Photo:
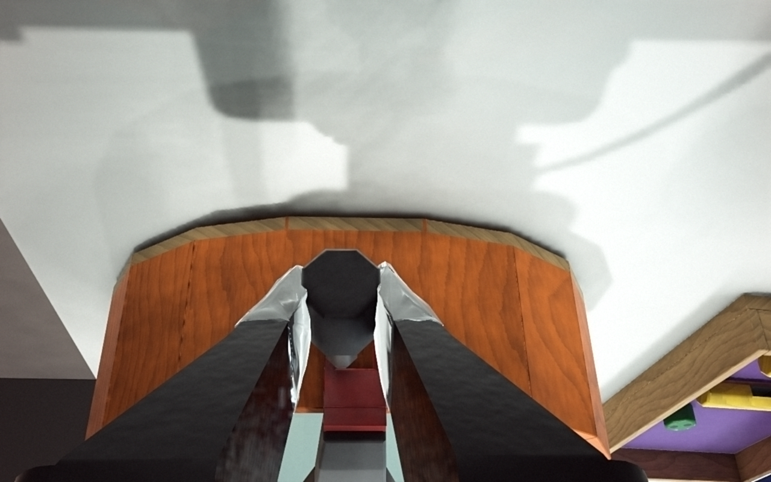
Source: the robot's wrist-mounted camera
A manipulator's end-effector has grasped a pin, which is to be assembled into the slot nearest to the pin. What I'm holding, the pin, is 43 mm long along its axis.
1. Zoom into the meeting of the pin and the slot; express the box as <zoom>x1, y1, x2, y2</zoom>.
<zoom>210, 172, 520, 482</zoom>
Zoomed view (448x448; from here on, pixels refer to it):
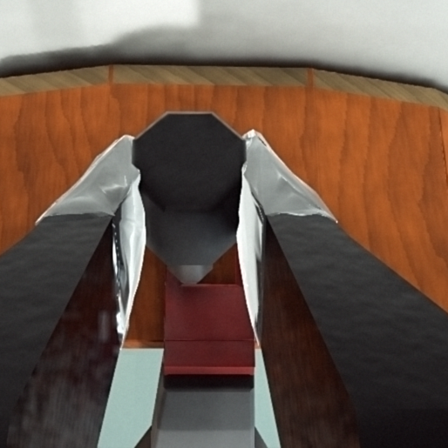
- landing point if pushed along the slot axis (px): x=190, y=275

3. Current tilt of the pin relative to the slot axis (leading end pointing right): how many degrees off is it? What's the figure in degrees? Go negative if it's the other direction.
0
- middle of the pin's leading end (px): x=190, y=270

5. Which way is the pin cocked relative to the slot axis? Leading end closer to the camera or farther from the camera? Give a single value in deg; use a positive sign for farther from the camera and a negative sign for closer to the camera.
1

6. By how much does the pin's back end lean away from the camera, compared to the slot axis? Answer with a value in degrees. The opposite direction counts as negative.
-1
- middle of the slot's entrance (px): x=210, y=222
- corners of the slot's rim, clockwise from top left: x=183, y=164, x=237, y=164, x=238, y=284, x=181, y=284
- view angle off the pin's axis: 23°
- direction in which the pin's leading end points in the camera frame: [-0.04, 0.52, 0.85]

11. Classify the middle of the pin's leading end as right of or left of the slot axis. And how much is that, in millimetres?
3.4 mm left

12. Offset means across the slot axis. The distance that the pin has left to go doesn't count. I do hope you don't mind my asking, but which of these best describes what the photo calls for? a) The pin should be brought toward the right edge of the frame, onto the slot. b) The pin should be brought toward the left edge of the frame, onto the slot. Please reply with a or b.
a
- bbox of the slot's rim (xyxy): [181, 164, 238, 284]

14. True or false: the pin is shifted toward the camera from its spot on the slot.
True
